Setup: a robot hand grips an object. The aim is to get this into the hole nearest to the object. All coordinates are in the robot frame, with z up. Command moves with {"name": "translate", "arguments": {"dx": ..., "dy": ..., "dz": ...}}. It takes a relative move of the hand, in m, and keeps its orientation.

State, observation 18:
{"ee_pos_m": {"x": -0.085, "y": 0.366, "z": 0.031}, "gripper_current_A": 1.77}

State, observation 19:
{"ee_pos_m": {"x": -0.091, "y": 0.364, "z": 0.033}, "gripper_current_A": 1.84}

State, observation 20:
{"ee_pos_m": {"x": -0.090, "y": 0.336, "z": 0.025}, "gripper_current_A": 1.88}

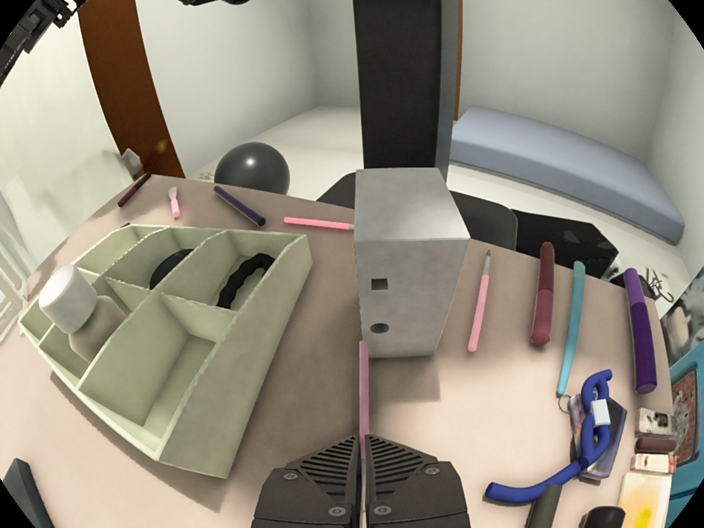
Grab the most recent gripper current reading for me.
1.88 A
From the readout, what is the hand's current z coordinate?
0.025 m
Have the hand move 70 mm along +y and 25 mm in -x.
{"name": "translate", "arguments": {"dx": -0.025, "dy": 0.070, "dz": 0.000}}
